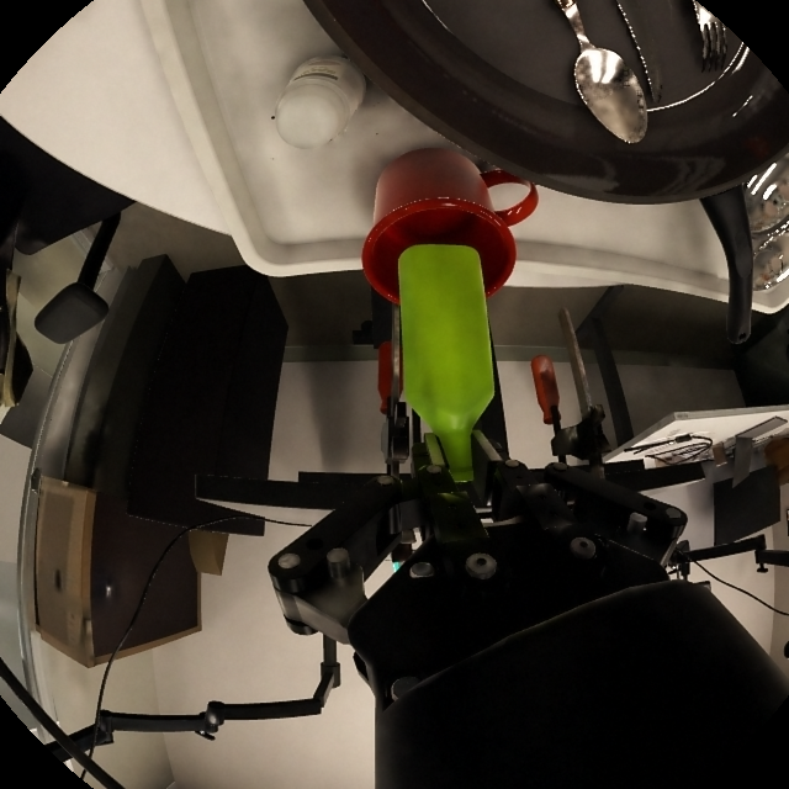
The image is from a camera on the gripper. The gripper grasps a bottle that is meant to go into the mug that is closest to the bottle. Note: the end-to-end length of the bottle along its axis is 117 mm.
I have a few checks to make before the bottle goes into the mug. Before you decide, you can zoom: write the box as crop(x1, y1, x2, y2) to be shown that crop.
crop(210, 90, 640, 520)
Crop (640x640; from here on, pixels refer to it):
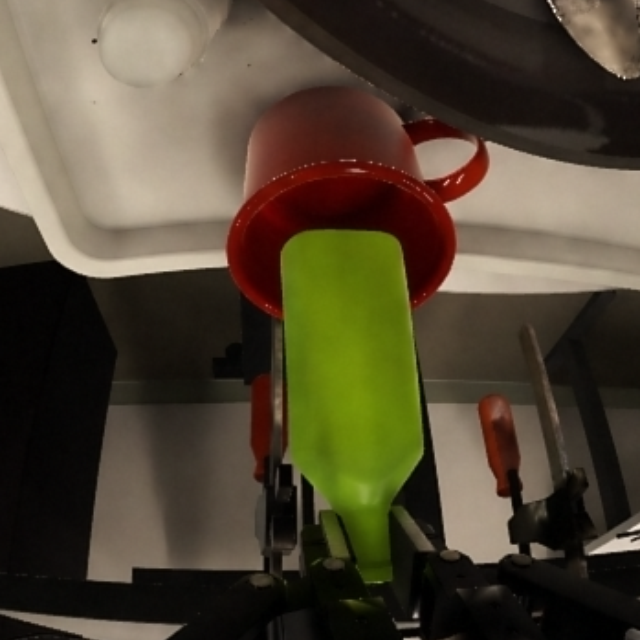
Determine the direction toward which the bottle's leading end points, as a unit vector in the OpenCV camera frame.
[-0.04, -0.99, 0.14]
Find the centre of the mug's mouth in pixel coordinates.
[342, 261]
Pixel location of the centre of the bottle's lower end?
[340, 250]
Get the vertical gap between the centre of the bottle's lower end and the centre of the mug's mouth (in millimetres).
5 mm
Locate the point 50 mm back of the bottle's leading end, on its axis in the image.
[352, 378]
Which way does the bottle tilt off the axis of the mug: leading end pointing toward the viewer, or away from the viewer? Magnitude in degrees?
Toward, 16°
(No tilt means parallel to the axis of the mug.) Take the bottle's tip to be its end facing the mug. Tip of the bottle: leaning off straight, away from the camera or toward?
Toward
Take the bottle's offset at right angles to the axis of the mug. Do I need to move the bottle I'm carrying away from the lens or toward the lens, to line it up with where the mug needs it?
I need to move it away from the lens.
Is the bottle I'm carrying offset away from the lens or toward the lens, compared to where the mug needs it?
It's offset toward the lens.
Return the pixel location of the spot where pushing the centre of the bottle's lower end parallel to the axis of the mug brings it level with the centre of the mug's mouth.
[339, 241]
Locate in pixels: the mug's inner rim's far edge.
[350, 325]
